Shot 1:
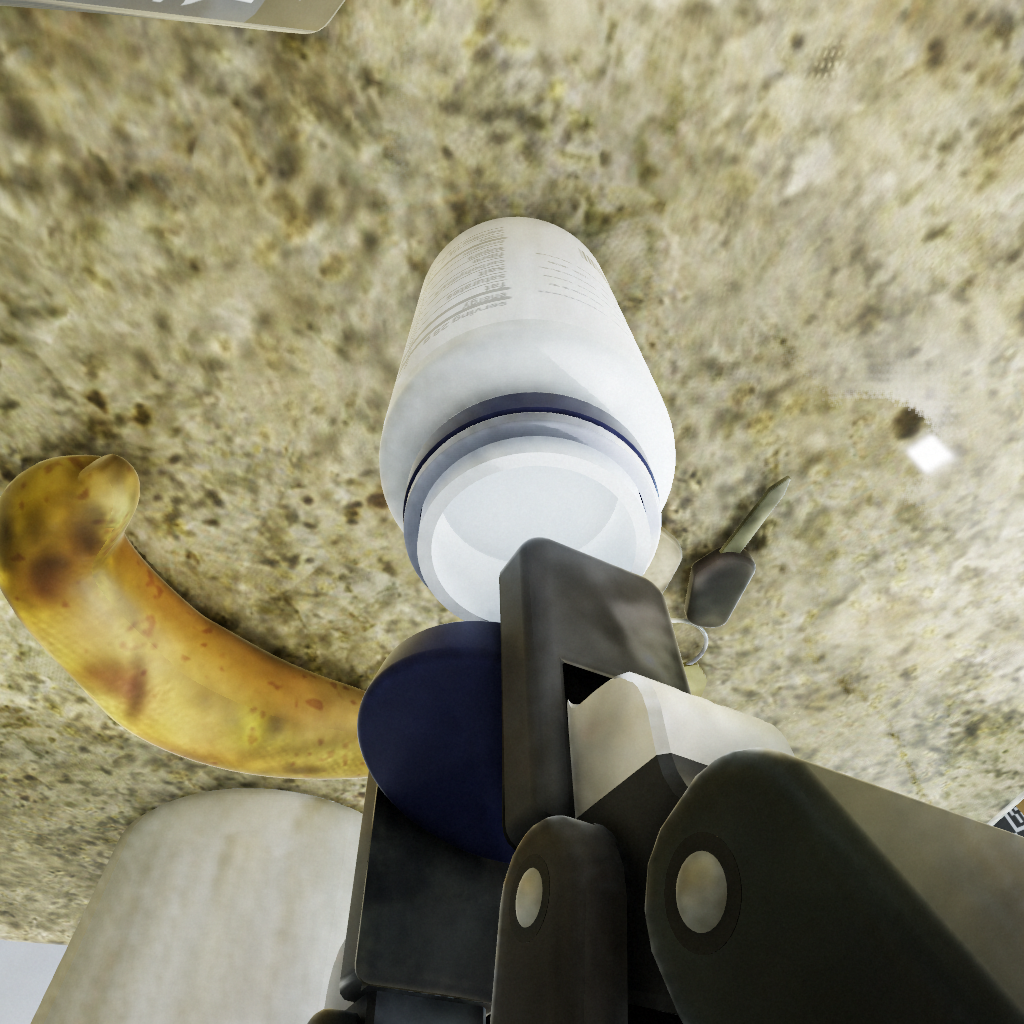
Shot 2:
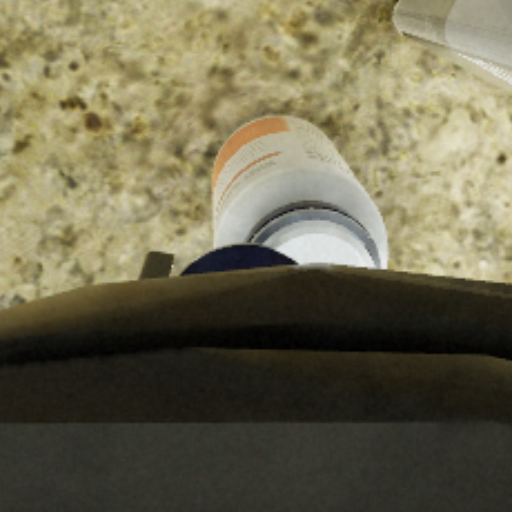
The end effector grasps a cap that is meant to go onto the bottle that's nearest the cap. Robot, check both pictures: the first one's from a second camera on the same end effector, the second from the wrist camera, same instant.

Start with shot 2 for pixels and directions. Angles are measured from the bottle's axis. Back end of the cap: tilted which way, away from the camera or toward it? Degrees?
Toward the camera, 16°

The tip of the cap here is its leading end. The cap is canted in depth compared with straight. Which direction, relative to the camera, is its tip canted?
Away from the camera

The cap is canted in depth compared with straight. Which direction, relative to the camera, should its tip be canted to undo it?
Toward the camera

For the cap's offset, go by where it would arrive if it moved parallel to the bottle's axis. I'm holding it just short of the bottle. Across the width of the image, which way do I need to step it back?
To the right.

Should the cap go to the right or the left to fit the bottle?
It should go to the right.

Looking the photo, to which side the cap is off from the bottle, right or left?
Left

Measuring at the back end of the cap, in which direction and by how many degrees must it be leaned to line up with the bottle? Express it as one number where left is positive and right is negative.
+4°

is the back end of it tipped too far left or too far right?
right

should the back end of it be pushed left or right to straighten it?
left
